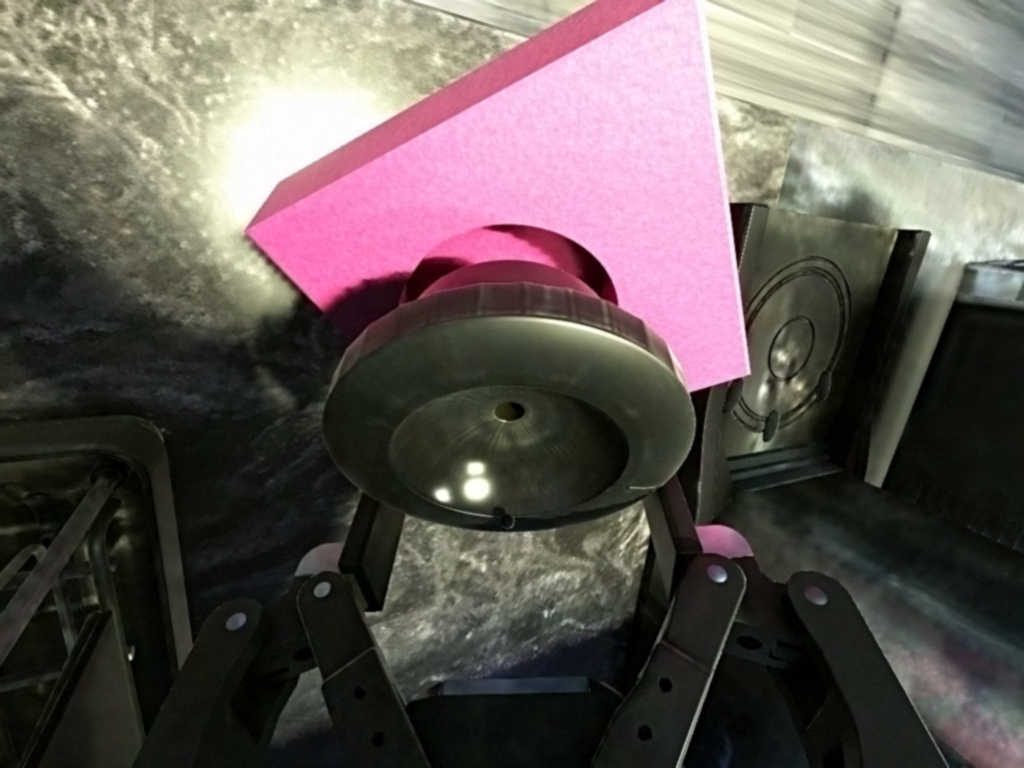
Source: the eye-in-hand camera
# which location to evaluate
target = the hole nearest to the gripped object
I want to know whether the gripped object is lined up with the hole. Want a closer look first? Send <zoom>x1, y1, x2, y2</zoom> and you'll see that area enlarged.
<zoom>310, 100, 810, 600</zoom>
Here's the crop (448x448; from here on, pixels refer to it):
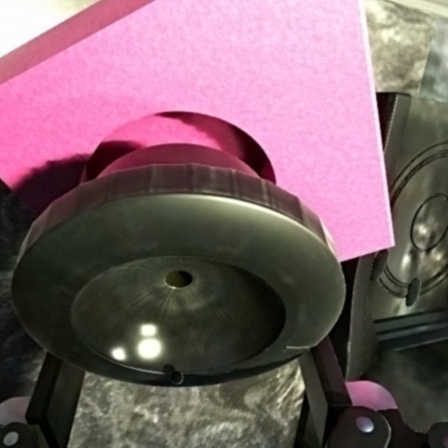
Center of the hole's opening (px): (176, 203)
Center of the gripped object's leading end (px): (178, 221)
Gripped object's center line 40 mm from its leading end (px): (178, 320)
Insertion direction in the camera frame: [-0.03, -0.73, 0.68]
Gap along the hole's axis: 13.3 mm
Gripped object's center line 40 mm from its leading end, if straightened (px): (182, 318)
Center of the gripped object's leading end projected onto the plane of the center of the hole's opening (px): (177, 197)
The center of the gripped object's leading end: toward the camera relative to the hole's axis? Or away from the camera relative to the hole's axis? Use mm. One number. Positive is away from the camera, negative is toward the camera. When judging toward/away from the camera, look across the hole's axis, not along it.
-3.0
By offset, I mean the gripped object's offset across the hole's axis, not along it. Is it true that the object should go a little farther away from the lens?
Yes
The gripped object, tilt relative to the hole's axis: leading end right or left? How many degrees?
Right, 1.5 degrees
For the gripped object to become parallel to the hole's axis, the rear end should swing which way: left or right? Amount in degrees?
Right, 1.5 degrees
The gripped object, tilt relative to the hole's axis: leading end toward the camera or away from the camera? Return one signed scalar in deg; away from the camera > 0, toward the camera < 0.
-1.1
